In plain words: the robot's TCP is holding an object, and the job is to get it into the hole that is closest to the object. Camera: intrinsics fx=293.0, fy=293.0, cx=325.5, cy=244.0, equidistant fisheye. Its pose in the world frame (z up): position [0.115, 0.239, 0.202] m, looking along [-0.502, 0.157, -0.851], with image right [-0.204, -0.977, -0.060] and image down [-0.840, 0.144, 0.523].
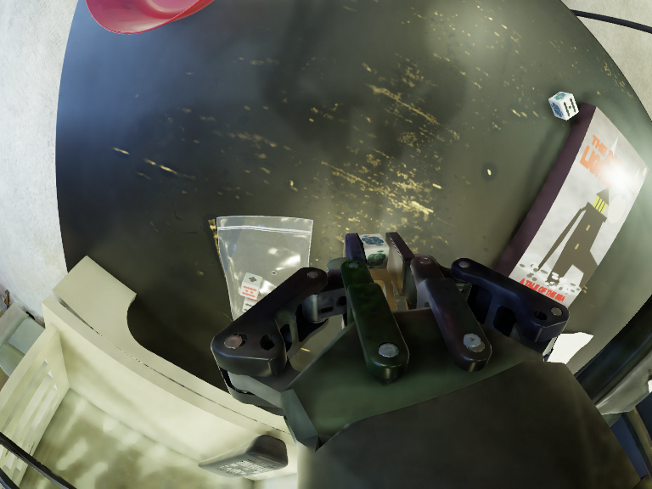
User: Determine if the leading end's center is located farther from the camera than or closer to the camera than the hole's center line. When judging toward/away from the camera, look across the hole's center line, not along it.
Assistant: Farther
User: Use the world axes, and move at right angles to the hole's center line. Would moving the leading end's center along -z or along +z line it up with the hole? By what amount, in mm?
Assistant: 5 mm +z
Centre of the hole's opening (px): [369, 290]
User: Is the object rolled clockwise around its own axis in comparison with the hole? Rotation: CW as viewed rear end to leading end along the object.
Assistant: No
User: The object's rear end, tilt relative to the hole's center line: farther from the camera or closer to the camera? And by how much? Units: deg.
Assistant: 0 degrees
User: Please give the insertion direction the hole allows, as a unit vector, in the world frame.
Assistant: [-0.97, 0.23, 0.00]
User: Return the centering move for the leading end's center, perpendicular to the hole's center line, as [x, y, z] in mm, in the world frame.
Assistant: [-0.3, -1.3, 4.6]
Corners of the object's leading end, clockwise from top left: [353, 256], [378, 254], [387, 269], [360, 272]
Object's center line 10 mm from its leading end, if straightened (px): [371, 249]
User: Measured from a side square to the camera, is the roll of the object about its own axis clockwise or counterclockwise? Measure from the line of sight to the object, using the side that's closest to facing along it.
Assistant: Counterclockwise
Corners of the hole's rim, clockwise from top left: [352, 279], [384, 280], [387, 301], [353, 300]
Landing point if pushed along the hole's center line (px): [367, 285]
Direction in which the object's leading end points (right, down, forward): [-0.03, 0.85, 0.52]
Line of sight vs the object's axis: 56 degrees
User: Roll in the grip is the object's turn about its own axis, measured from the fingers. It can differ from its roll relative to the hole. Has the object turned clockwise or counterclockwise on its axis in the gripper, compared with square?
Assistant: Counterclockwise
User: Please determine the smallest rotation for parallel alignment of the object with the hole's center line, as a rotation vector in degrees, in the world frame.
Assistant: [0, 0, 0]
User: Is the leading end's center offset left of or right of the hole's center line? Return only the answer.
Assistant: Left
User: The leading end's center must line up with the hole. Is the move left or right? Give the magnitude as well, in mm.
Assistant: 2 mm right
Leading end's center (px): [370, 263]
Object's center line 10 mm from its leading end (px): [371, 249]
